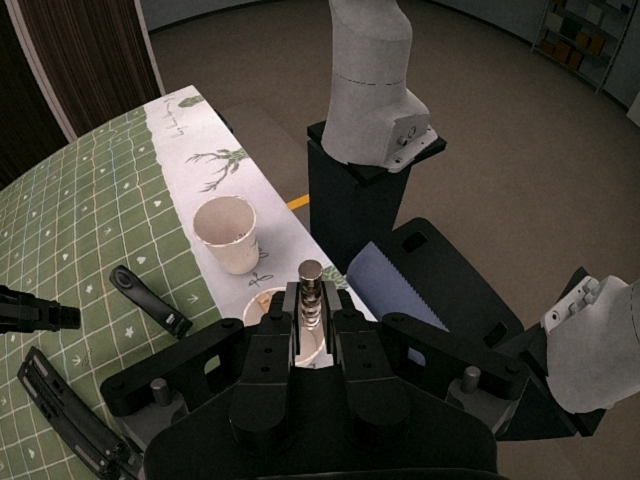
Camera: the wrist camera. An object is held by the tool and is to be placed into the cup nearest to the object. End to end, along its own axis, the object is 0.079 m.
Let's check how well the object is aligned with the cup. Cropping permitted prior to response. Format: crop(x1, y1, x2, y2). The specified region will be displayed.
crop(210, 240, 450, 480)
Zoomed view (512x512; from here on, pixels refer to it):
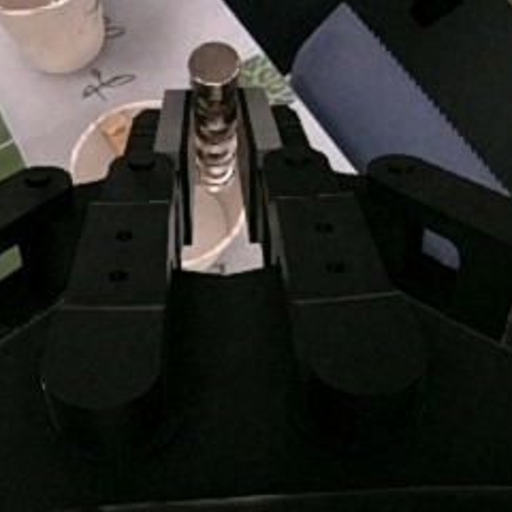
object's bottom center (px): (215, 184)
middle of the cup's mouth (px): (156, 182)
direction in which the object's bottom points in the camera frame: [-0.02, 0.59, 0.81]
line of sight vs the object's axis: 19 degrees
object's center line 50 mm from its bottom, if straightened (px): (211, 123)
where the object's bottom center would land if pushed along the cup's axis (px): (218, 224)
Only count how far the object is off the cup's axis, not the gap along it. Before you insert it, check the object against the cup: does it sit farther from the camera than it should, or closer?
Closer
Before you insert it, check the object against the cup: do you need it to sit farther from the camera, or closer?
Farther
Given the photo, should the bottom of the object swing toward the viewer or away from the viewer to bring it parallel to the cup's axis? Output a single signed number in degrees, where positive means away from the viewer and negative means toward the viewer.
1
